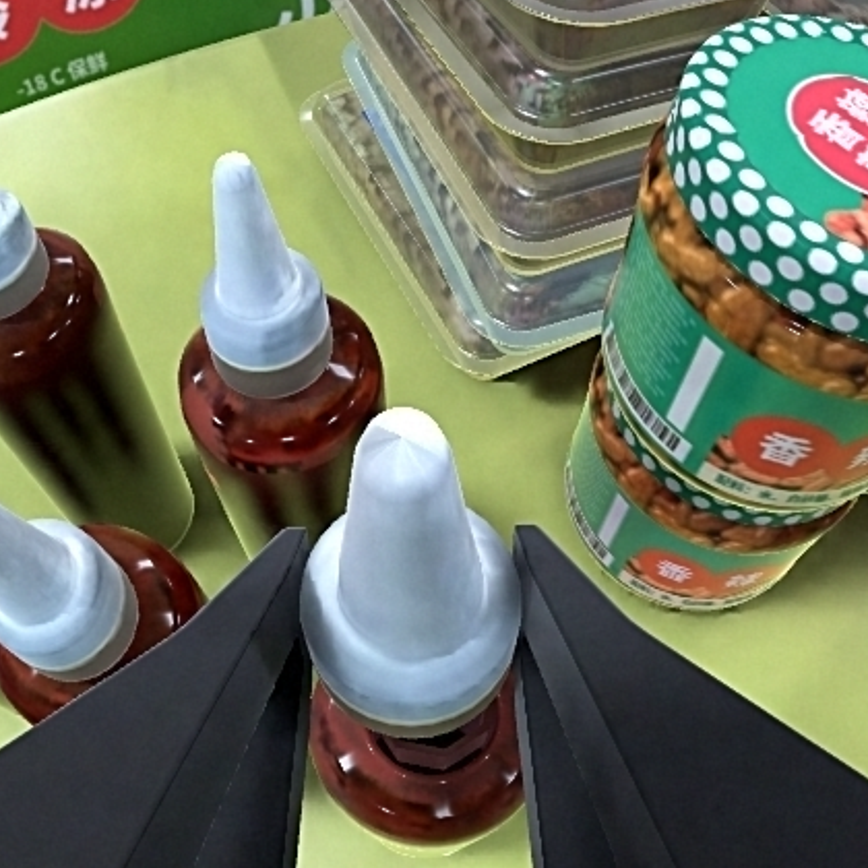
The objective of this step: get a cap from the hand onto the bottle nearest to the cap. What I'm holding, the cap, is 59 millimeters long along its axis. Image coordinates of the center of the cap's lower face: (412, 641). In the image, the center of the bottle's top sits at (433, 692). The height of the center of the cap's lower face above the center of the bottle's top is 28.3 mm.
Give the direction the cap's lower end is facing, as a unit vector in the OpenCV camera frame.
[0.00, 0.49, 0.87]
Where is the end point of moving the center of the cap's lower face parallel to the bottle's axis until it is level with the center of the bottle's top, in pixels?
(414, 684)
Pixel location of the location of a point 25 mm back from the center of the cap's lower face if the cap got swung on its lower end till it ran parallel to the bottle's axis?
(410, 583)
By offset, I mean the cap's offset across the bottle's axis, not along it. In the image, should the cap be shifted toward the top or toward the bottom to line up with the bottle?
Toward the bottom
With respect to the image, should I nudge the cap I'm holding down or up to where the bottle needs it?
down
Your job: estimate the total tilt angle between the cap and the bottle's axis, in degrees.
0
